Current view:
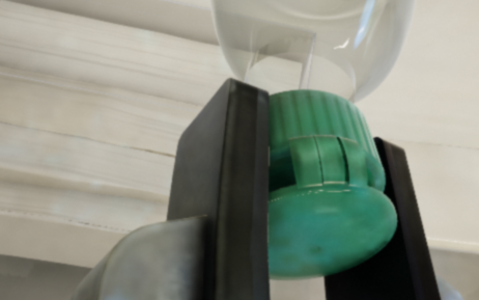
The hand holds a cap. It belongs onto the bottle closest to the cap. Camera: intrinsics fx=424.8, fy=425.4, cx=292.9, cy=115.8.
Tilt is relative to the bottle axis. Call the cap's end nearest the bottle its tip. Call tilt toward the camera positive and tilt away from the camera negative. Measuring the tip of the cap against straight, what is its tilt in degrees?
-6°
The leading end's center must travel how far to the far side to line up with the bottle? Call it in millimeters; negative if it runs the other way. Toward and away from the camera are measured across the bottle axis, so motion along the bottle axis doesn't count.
-3
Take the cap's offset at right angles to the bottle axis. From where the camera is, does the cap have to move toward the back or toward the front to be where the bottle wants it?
front
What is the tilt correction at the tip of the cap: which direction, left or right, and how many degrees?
Right, 14°
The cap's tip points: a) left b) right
a
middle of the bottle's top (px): (300, 80)
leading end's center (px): (294, 146)
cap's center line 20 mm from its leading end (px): (311, 238)
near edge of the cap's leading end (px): (300, 88)
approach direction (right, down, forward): [0.11, -0.76, 0.64]
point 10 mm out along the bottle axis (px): (295, 115)
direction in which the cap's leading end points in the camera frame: [-0.14, -0.70, 0.70]
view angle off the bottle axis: 45 degrees
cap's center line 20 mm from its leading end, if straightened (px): (281, 243)
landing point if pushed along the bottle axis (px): (301, 89)
